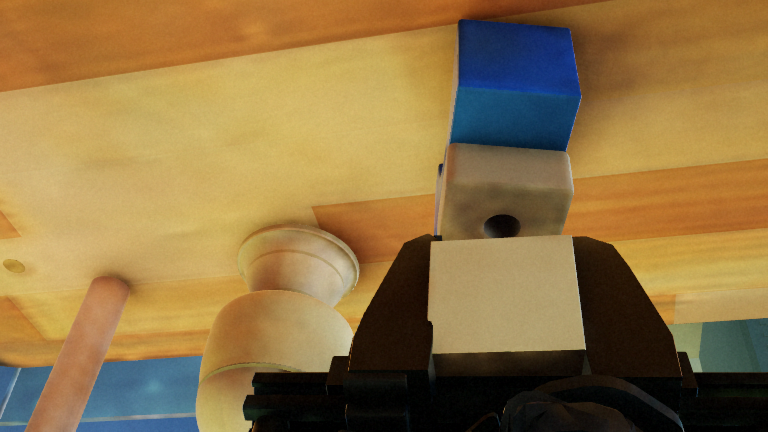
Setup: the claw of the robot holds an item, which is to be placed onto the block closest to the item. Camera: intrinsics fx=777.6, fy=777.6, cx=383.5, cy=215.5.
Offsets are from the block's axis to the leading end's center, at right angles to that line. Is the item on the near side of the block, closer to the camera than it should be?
Yes

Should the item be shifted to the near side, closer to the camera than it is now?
No

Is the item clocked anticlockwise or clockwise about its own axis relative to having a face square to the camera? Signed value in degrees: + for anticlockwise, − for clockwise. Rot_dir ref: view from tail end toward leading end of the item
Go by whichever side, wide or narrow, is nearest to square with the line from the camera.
1

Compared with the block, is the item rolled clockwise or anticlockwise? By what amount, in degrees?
anticlockwise, 11 degrees
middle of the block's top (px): (502, 227)
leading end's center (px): (503, 280)
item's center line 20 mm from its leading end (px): (506, 356)
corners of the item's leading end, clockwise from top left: (430, 241), (571, 233), (570, 316), (444, 320)
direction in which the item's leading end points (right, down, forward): [0.07, -0.72, 0.69]
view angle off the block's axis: 47 degrees
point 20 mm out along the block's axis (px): (504, 291)
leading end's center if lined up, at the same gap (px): (504, 292)
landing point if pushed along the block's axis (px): (500, 215)
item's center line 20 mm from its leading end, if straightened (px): (506, 355)
